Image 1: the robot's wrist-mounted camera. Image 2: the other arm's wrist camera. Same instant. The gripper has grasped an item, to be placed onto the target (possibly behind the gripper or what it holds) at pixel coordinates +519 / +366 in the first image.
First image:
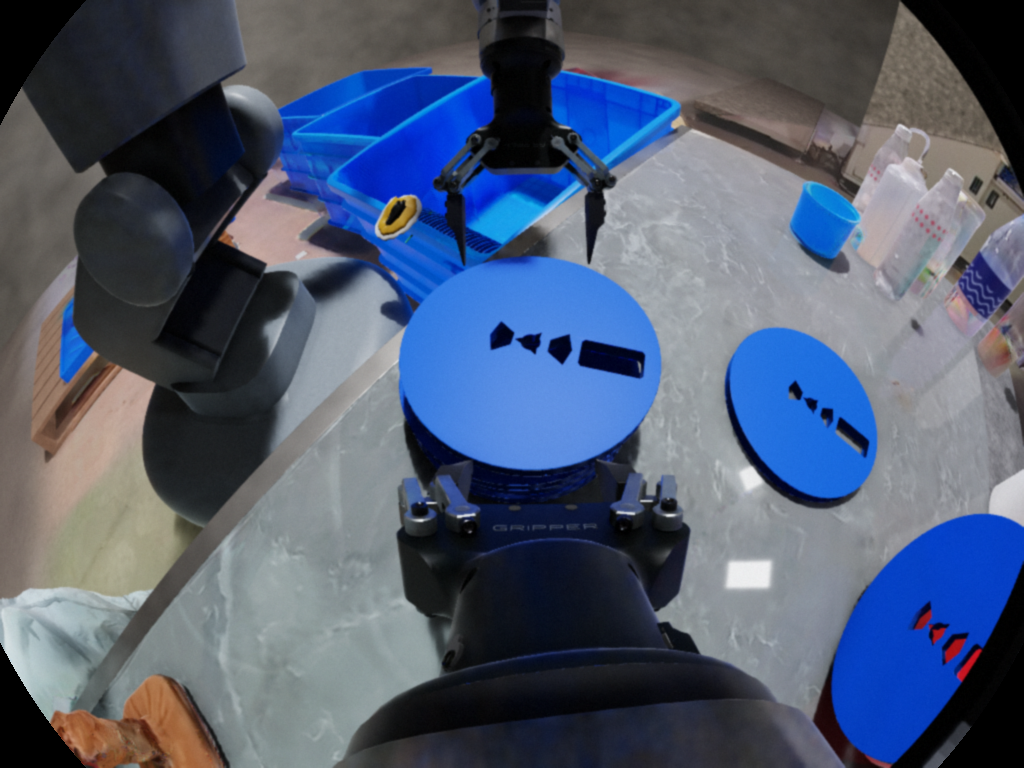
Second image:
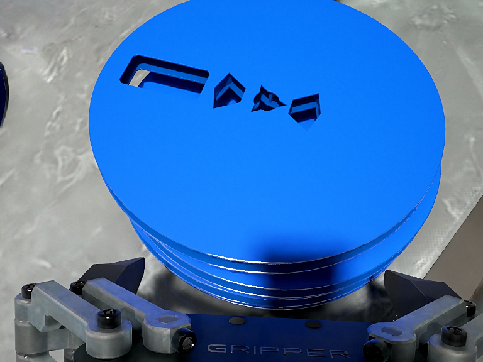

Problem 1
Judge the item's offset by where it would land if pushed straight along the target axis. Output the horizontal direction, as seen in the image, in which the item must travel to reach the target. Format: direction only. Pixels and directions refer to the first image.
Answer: left

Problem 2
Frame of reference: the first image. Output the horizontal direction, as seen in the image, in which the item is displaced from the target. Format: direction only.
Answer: right
